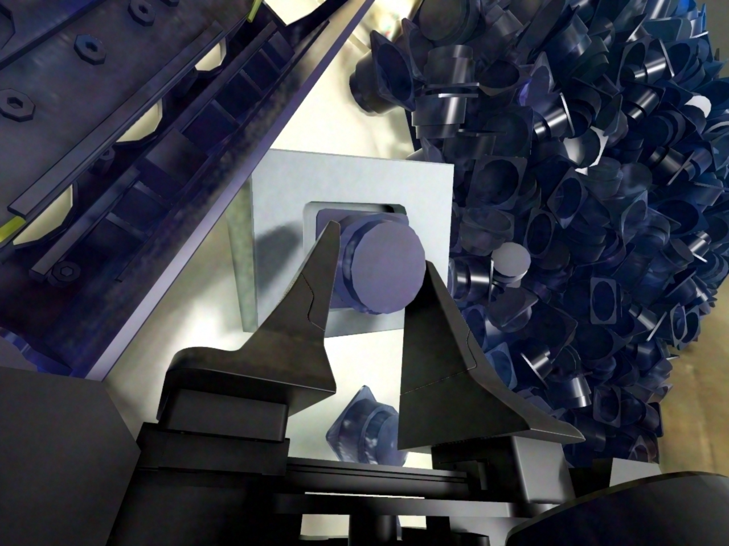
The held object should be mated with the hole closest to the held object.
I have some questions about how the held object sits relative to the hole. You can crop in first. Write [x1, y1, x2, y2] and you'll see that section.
[260, 200, 500, 440]
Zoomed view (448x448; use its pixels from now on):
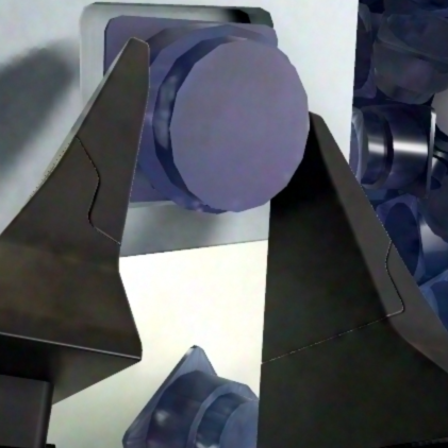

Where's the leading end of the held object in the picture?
(190, 110)

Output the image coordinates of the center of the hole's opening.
(181, 107)

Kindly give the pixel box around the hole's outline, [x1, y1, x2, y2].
[78, 1, 274, 212]

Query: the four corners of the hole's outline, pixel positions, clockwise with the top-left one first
(78, 1), (274, 7), (267, 196), (82, 212)

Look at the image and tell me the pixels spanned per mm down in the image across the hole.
4.1

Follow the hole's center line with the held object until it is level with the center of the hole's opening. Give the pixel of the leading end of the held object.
(188, 110)

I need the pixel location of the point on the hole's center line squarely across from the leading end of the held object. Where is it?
(182, 107)

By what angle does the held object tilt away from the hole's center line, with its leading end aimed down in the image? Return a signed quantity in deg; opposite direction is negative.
+1

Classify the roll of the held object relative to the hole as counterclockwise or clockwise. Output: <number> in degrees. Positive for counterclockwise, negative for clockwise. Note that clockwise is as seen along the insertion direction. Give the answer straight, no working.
-2

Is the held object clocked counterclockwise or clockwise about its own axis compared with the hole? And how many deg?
2° clockwise

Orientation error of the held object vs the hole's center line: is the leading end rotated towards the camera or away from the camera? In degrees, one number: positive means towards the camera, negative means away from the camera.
+1

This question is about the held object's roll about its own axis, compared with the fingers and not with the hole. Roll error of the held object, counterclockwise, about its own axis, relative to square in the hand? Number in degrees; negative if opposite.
+19

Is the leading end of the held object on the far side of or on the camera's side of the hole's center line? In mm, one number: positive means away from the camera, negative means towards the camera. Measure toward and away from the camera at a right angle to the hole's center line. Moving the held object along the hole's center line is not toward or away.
+2.1

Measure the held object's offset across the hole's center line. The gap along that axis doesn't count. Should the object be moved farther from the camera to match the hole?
No

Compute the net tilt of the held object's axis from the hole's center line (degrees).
1
